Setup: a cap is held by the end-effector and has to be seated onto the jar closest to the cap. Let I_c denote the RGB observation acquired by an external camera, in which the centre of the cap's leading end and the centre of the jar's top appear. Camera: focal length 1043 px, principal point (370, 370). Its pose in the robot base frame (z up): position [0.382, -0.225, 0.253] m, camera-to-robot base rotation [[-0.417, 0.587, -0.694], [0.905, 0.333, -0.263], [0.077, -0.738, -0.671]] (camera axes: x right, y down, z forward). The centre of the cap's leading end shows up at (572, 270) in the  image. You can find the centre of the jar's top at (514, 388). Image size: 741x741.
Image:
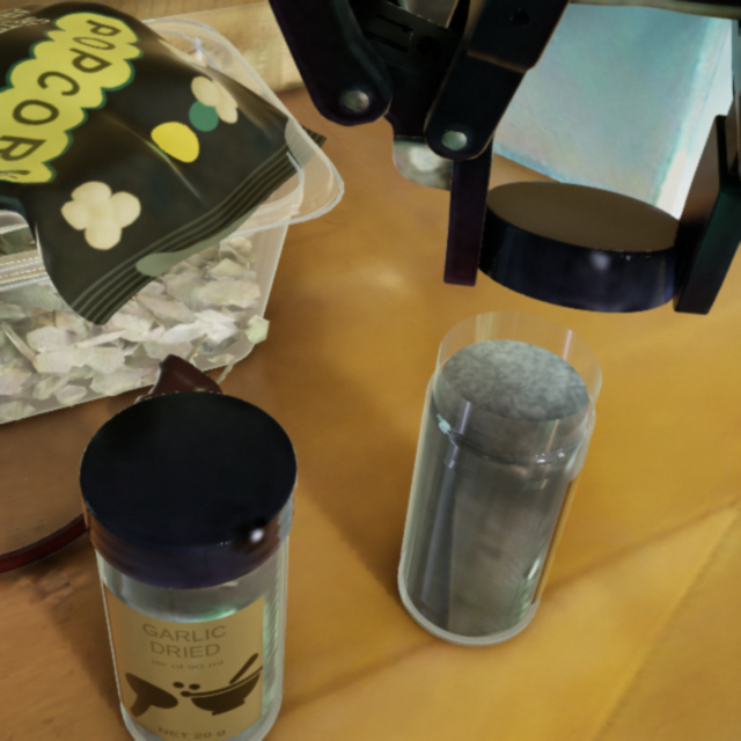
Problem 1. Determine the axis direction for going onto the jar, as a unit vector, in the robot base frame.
[0.00, 0.00, -1.00]

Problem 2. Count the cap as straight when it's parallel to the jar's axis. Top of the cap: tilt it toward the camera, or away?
Toward

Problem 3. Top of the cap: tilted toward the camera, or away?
Away

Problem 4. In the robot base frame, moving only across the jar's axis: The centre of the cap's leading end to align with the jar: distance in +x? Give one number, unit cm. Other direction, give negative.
0.1

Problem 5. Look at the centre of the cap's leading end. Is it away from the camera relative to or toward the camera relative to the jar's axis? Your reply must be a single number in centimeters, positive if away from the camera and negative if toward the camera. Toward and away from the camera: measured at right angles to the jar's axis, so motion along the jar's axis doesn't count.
0.0

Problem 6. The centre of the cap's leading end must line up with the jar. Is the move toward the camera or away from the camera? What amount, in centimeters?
0.0 cm

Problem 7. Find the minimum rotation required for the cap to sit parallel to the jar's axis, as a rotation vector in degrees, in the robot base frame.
[-3, 14, 0]
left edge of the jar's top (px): (440, 370)
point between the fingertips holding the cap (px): (572, 269)
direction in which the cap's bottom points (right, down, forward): [-0.12, 0.88, 0.46]
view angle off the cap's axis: 70.0°
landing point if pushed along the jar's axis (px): (540, 395)
